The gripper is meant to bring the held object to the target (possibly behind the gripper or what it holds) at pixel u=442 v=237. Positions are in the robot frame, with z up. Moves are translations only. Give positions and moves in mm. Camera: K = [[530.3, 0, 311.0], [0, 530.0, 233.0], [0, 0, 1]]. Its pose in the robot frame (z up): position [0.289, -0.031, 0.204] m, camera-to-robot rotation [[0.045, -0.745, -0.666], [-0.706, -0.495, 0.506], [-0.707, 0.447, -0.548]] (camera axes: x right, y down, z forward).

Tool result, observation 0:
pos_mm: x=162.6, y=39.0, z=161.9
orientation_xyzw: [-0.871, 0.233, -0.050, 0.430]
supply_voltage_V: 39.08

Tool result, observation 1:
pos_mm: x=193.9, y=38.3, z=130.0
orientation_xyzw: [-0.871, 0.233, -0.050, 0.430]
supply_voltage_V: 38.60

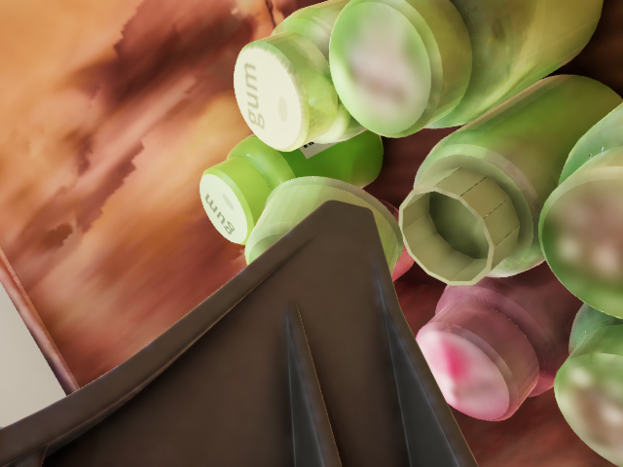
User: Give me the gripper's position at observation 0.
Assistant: x=162.6, y=39.0, z=161.9
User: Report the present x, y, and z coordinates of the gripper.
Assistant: x=193.9, y=38.3, z=130.0
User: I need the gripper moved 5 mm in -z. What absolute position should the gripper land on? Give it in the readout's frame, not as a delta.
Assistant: x=193.9, y=38.3, z=125.0
